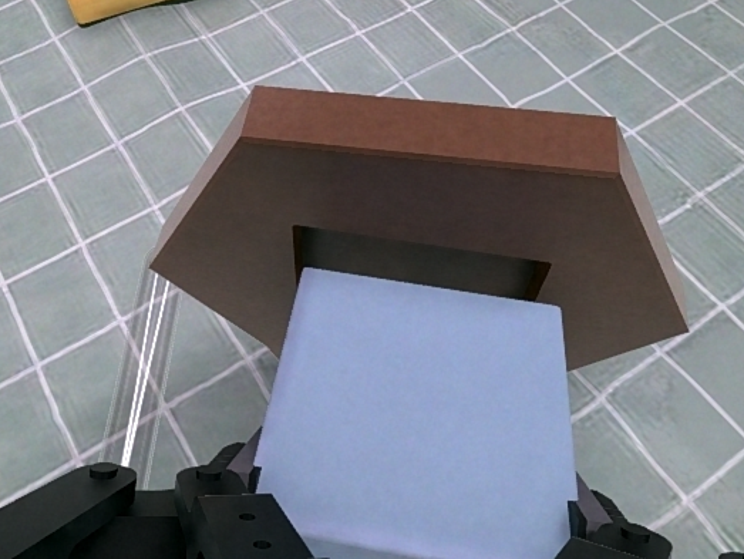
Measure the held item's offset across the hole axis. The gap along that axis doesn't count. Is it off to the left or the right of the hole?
right
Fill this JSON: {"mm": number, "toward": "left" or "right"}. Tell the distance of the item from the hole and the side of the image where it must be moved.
{"mm": 4, "toward": "left"}
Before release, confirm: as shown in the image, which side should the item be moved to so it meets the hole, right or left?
Left
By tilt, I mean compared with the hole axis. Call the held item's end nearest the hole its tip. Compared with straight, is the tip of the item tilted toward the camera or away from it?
The tip is tilted 14° away from the camera.
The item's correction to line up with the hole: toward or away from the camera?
Toward
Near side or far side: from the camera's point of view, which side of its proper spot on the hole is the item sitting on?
Far side
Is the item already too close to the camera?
No
